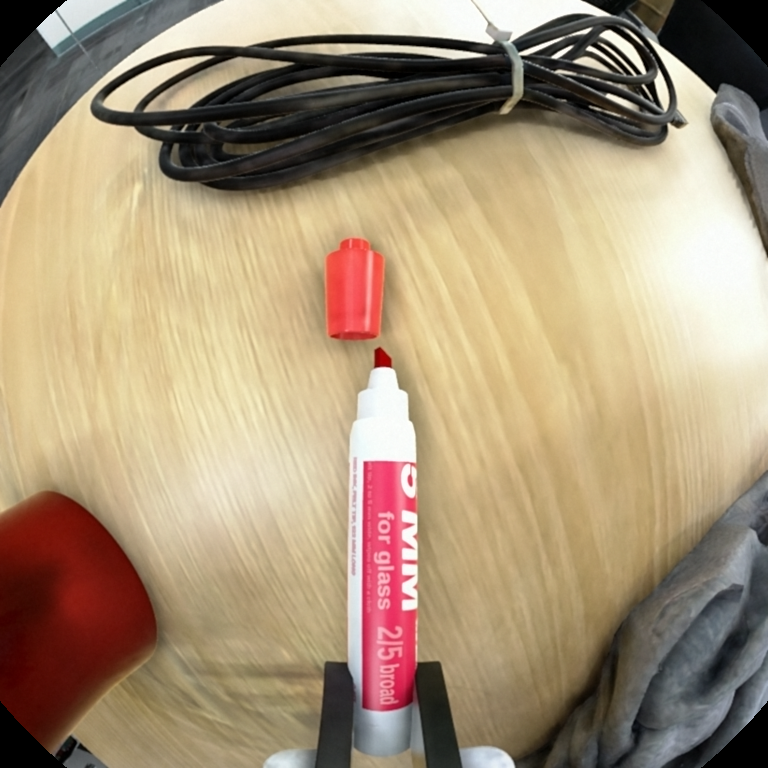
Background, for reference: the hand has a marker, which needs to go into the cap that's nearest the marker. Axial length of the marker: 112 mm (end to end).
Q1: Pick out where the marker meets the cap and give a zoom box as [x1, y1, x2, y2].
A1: [320, 290, 490, 460]
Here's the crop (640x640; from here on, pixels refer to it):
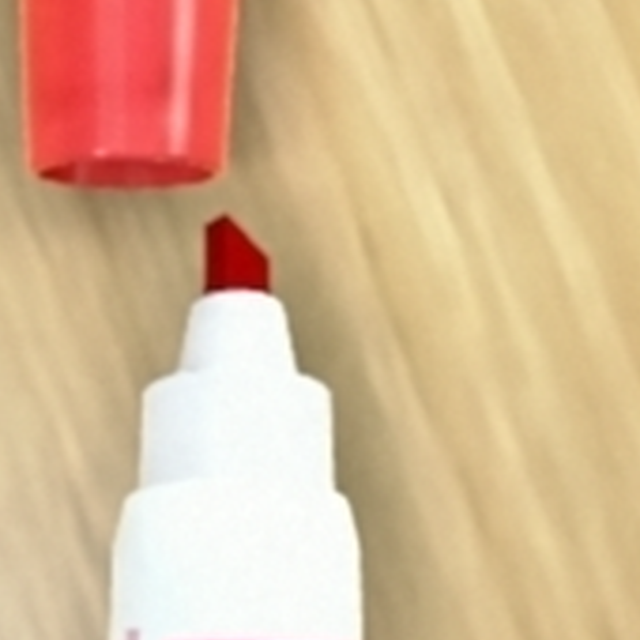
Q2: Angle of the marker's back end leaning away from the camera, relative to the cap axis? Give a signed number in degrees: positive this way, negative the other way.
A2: -16.5
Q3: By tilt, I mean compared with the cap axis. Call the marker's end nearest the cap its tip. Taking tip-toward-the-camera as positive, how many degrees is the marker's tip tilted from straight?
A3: -16.5 degrees
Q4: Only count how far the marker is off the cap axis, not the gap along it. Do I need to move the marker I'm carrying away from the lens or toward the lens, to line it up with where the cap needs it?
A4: I need to move it away from the lens.
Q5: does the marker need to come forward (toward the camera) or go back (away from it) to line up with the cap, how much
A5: back, 4.0 mm
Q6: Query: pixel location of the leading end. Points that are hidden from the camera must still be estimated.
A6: (228, 222)
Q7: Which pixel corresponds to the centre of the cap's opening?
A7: (125, 173)
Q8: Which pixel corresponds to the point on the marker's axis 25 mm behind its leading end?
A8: (226, 567)
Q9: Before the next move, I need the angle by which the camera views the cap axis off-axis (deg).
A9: 80.0°
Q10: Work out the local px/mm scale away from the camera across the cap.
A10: 2.4
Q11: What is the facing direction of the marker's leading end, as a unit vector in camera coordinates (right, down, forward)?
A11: [0.00, -0.95, 0.32]
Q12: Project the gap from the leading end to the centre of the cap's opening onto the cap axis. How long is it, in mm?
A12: 4.3 mm
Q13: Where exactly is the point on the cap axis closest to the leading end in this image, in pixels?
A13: (124, 229)
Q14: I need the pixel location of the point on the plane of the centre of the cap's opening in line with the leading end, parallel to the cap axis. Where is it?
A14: (228, 164)
